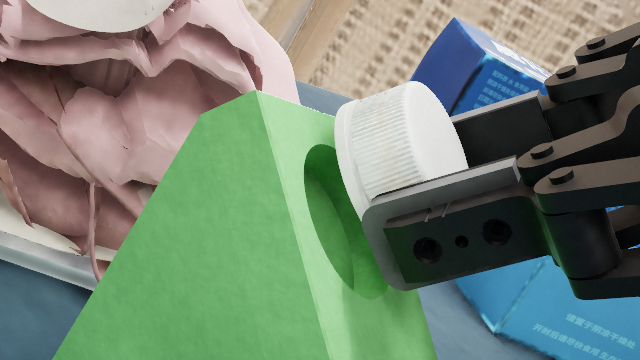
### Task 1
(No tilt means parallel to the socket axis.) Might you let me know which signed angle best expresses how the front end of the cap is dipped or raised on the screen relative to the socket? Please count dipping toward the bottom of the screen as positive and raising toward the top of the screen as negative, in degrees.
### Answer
-2°
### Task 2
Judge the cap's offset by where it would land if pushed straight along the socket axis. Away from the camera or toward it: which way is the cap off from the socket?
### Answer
away
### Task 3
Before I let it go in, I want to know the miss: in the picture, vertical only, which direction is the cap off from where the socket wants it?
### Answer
Up
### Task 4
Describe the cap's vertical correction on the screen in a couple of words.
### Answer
Move it down
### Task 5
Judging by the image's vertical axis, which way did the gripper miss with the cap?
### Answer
Up
